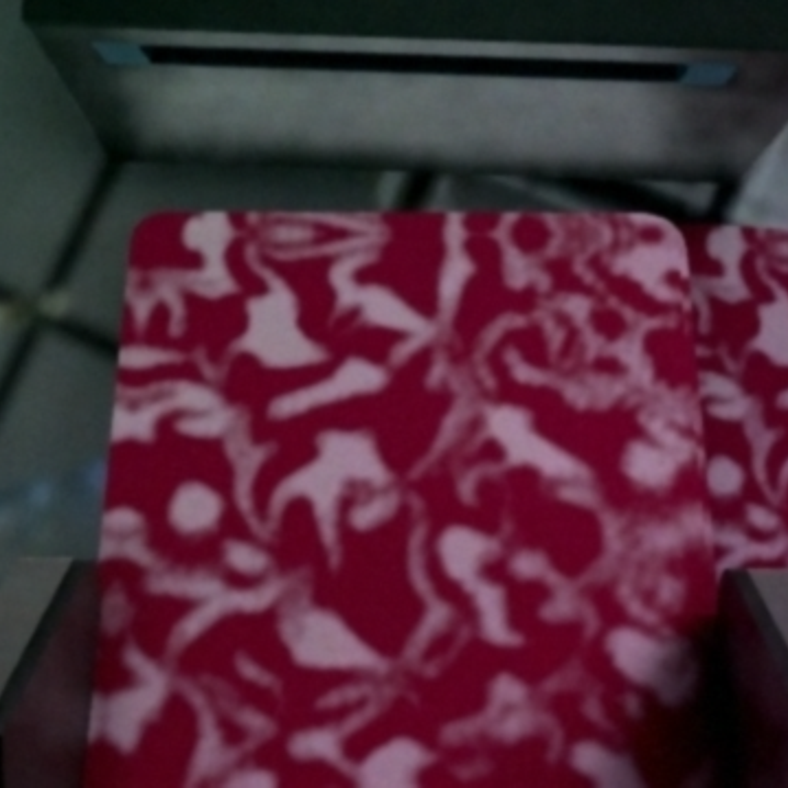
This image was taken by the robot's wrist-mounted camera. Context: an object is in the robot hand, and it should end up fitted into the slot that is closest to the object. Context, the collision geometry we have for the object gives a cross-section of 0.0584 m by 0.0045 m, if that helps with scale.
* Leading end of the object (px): (408, 222)
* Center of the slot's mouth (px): (412, 63)
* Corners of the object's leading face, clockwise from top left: (142, 209), (669, 212), (663, 235), (148, 231)
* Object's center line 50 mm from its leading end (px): (405, 684)
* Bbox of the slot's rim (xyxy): [137, 45, 688, 81]
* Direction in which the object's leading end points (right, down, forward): [0.02, -0.86, 0.51]
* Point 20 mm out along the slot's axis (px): (406, 240)
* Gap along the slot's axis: 18.5 mm
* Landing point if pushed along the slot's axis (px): (414, 57)
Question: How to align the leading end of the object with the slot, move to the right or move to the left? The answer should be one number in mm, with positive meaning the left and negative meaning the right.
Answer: 0.2
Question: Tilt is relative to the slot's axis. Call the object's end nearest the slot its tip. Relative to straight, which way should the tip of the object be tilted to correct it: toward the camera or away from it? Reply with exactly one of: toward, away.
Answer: toward
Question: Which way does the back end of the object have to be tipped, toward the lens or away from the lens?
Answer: Away from the lens
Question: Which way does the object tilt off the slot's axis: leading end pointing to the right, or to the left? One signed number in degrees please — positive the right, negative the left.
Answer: -1
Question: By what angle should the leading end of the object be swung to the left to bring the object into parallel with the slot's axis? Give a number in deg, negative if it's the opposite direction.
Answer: -1
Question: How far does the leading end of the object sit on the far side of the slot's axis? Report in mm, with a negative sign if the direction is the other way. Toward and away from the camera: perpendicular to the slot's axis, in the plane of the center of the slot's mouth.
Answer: -2.1
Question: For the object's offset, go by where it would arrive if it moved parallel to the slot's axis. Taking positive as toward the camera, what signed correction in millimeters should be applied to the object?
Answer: -2.1 mm
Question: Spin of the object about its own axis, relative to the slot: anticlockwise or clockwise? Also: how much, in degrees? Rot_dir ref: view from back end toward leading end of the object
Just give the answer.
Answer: Anticlockwise, 1°
